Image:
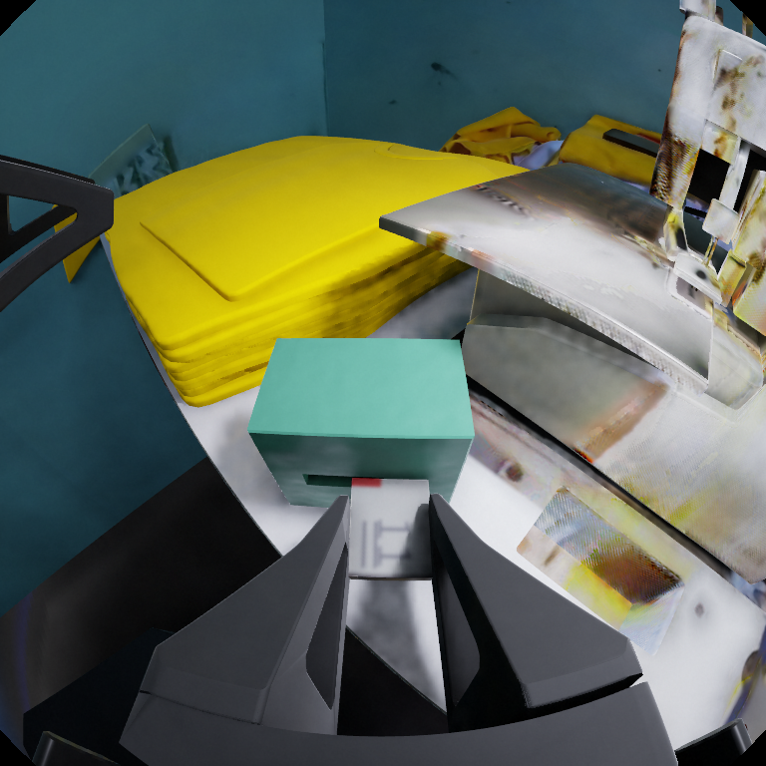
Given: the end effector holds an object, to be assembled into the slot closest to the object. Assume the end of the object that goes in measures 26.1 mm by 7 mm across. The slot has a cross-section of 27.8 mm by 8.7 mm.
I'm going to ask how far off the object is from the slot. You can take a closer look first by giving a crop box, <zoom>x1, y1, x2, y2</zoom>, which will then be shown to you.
<zoom>280, 330, 600, 650</zoom>
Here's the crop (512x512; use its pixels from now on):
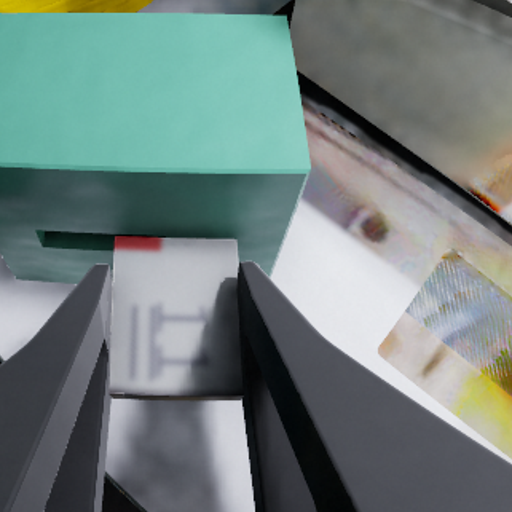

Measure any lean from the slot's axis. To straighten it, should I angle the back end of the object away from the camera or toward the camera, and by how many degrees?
Toward the camera, 3 degrees

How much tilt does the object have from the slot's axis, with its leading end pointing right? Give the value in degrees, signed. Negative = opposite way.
0

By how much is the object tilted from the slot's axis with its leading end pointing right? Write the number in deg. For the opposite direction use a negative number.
0

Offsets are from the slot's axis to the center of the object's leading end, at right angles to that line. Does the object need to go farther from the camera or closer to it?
Farther from the camera, by 2.8 mm.

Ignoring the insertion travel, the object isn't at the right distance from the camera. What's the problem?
It's too close to the camera.

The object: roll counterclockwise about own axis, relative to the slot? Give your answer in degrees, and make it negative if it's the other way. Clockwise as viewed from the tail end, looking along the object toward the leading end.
-1

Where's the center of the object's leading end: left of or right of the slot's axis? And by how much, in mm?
Right, 15.7 mm

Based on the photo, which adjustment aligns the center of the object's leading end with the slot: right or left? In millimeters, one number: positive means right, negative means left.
-15.7

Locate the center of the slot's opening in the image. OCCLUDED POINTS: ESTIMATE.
[101, 242]

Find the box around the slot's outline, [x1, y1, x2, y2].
[34, 229, 166, 252]

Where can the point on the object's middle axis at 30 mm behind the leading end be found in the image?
[172, 384]

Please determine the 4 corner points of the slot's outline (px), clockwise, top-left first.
[34, 229], [166, 235], [166, 252], [42, 247]

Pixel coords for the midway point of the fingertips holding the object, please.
[174, 286]

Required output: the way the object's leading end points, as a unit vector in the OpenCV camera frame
[0.03, -0.78, 0.62]

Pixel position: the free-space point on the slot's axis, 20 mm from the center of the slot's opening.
[93, 330]

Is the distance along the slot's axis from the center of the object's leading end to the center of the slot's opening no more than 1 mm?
Yes

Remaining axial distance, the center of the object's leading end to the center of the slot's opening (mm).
0.5 mm

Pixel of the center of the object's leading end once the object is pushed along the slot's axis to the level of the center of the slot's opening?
[175, 241]
